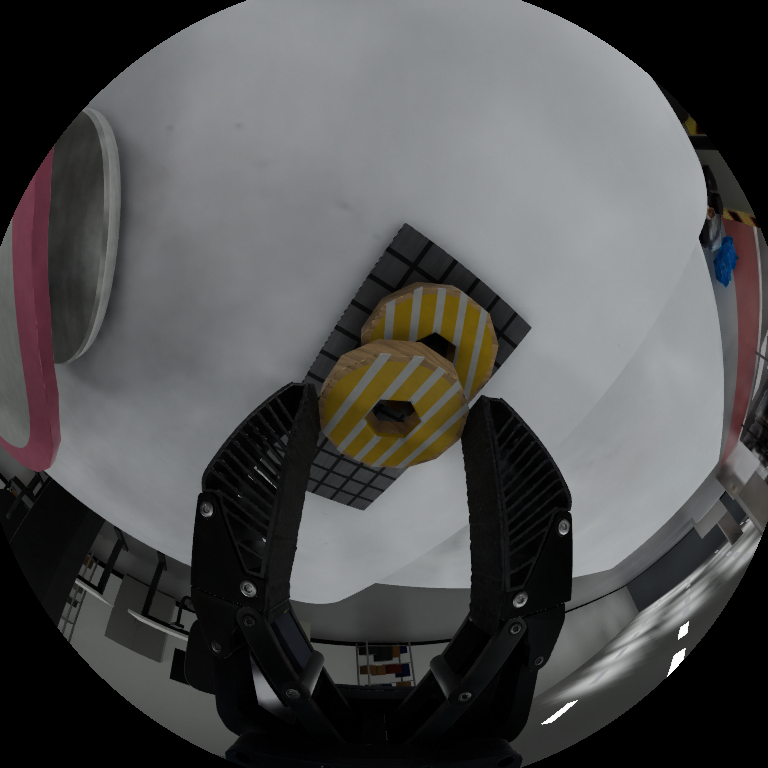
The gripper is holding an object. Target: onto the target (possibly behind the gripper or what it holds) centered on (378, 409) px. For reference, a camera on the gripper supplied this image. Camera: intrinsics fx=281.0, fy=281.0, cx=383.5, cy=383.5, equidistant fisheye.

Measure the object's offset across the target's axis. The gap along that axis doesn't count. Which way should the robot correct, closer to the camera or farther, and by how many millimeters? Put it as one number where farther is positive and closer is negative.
+12.5 mm
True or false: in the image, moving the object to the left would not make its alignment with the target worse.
True
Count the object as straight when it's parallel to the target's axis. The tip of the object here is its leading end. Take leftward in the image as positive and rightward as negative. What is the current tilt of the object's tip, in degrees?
-7°
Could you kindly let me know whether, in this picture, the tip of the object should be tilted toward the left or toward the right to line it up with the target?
The tip should be tilted toward the left.
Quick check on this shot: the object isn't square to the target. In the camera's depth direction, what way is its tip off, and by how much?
Toward the camera, 4°
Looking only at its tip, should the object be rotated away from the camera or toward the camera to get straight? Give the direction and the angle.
Away from the camera, 4°
